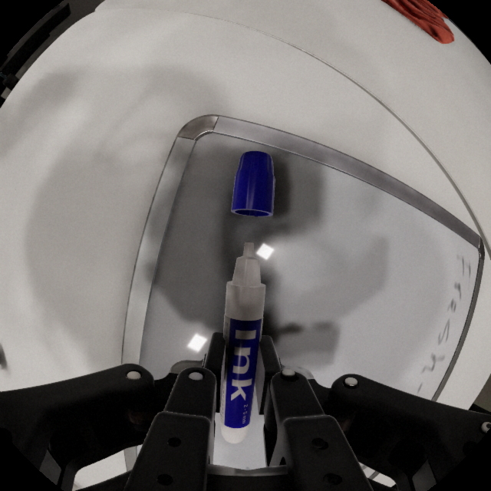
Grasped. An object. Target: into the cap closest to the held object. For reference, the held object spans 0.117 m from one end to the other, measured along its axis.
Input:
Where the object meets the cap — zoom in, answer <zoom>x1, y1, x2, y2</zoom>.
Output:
<zoom>180, 190, 340, 350</zoom>
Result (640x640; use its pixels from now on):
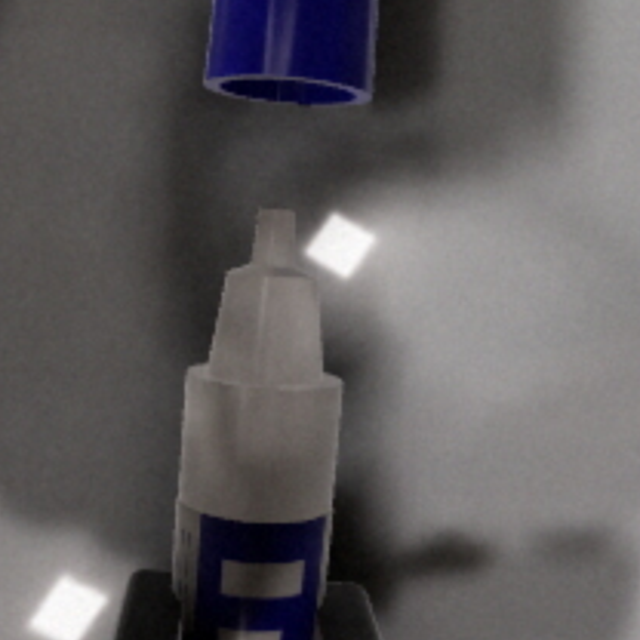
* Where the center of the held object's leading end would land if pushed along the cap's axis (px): (287, 95)
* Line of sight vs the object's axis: 87°
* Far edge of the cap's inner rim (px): (287, 102)
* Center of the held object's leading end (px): (277, 210)
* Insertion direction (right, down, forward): [0.09, -1.00, 0.01]
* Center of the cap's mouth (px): (287, 91)
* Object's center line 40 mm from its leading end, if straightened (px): (246, 553)
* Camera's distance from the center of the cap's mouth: 9.2 cm

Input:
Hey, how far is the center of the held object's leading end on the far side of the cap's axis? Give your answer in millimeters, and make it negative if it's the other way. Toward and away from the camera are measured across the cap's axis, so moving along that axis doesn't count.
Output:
2
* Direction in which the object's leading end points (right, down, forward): [0.08, -1.00, 0.03]
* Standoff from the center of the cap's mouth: 13 mm
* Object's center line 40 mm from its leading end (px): (249, 556)
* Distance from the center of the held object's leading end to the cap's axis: 2 mm
